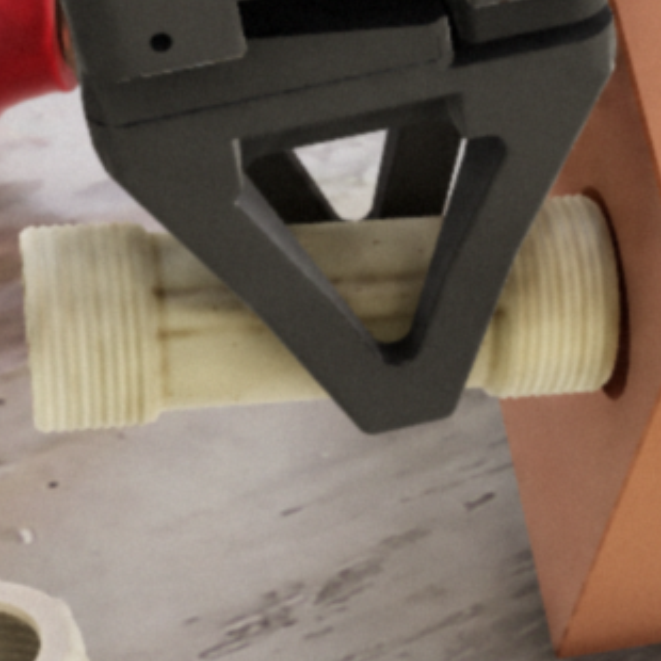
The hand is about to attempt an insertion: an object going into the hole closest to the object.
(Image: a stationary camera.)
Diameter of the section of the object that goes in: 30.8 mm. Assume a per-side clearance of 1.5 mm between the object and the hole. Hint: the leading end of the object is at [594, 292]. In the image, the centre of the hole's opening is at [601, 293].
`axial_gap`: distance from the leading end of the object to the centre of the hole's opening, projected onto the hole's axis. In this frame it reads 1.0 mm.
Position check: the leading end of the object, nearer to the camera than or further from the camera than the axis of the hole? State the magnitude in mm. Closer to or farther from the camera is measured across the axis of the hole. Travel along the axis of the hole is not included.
0.0 mm
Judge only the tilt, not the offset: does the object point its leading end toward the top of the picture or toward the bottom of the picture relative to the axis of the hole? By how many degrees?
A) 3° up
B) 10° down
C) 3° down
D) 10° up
C
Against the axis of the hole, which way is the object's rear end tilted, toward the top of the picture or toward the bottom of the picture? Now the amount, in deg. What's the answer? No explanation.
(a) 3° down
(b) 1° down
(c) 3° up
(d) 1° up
c
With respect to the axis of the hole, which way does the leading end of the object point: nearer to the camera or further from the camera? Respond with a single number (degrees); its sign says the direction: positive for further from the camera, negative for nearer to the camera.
1
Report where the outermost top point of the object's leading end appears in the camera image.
[587, 194]
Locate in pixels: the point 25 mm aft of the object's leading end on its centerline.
[437, 303]
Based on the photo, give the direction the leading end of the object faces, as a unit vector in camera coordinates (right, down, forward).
[0.97, -0.07, 0.23]
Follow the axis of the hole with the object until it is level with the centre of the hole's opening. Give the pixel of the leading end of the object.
[600, 292]
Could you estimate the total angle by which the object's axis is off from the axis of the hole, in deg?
4°
